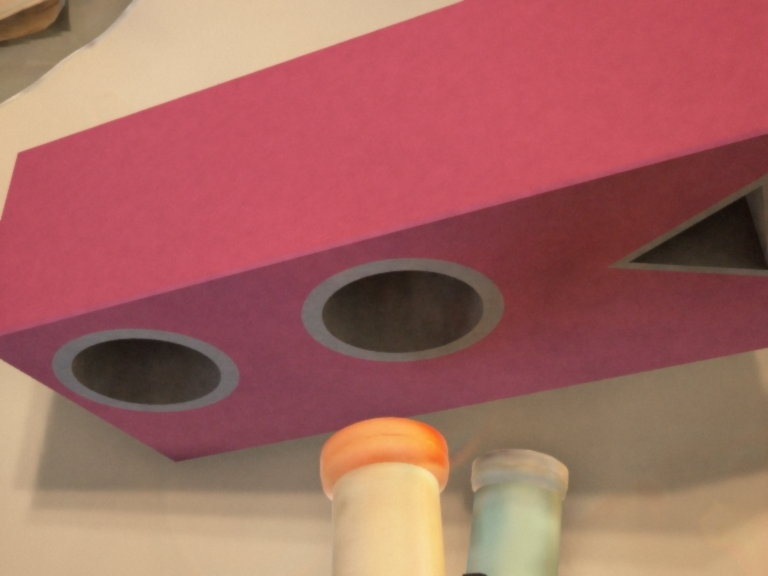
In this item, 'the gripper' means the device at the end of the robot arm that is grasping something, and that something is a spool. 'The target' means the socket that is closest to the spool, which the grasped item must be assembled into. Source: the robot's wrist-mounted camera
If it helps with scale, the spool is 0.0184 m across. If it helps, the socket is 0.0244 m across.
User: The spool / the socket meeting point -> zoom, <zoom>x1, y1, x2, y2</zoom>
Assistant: <zoom>190, 146, 620, 576</zoom>
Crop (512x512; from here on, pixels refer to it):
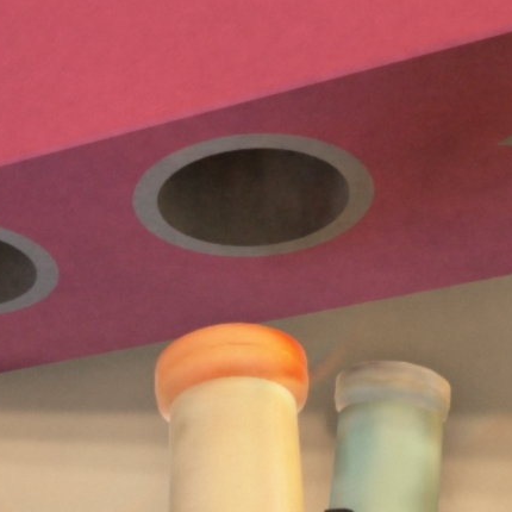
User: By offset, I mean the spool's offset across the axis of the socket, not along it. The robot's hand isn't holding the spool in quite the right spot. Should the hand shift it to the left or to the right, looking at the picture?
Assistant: It should shift it to the right.
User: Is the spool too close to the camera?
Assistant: No.
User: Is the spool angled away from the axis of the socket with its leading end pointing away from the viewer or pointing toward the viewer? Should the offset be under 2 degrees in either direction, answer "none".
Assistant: away
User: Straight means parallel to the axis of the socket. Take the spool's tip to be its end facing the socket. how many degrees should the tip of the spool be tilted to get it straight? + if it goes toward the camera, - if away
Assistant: +12°
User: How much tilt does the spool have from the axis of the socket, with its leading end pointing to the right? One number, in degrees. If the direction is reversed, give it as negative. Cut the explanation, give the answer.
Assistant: -1
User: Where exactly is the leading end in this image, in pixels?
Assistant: x=230, y=361
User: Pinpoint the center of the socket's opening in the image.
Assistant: x=253, y=200
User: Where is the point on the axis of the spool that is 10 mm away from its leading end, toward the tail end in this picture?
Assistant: x=233, y=434
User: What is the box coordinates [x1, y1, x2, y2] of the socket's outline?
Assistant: [156, 147, 349, 246]
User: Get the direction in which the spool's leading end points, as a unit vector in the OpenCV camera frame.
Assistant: [-0.03, -0.72, 0.69]
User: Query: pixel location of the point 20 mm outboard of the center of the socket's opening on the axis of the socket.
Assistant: x=259, y=349
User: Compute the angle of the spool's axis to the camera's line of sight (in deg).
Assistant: 56
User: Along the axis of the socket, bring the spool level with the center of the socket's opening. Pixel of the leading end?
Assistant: x=226, y=226
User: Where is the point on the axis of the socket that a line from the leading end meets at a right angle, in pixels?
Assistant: x=259, y=339
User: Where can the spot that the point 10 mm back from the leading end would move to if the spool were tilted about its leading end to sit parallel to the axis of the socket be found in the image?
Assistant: x=233, y=442
